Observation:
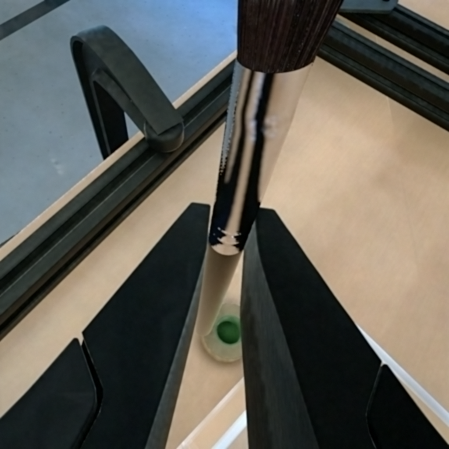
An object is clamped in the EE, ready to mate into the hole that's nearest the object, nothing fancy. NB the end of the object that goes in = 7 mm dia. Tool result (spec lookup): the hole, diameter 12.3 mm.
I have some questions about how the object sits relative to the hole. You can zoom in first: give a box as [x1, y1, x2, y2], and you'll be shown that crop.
[110, 220, 270, 380]
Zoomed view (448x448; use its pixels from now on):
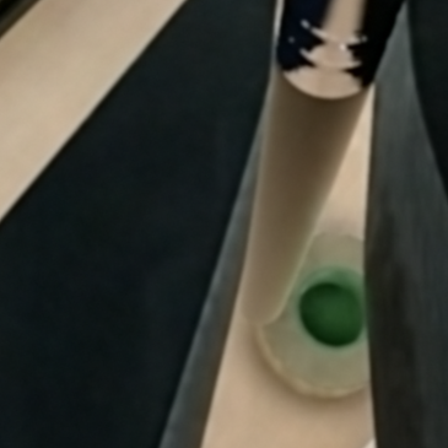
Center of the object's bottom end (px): [259, 303]
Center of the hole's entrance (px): [335, 307]
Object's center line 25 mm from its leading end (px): [271, 260]
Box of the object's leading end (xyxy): [236, 280, 282, 327]
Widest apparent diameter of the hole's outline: 77 px
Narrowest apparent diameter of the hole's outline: 73 px
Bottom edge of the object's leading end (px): [258, 327]
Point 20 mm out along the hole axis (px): [354, 283]
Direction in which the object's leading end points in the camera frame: [-0.11, 0.47, 0.88]
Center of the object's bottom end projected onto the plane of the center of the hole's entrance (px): [252, 323]
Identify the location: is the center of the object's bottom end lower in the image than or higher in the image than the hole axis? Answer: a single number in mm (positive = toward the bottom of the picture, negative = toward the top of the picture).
2.8
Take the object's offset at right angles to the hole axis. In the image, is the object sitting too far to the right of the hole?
No
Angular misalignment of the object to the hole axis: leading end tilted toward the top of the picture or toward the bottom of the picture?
Down
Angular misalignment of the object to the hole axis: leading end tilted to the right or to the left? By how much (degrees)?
0°
